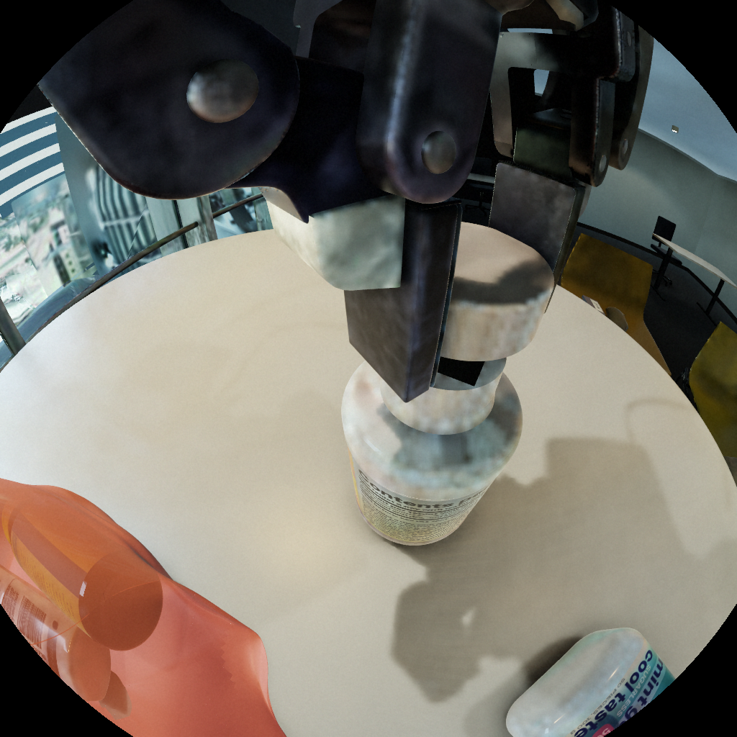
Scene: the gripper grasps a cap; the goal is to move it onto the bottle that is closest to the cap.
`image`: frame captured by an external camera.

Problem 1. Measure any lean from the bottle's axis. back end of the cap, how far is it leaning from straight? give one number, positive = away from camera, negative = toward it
-4.6°
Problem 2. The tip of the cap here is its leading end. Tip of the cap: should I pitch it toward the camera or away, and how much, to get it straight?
Toward, 4.6°
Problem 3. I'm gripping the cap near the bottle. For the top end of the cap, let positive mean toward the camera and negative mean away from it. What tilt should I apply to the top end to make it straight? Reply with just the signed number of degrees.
-4.6
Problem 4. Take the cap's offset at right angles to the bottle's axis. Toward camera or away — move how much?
4.2 mm toward the camera.
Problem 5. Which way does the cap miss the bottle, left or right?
right
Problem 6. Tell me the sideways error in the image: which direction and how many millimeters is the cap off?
Right, 1.2 mm
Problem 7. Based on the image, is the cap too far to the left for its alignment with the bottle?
No
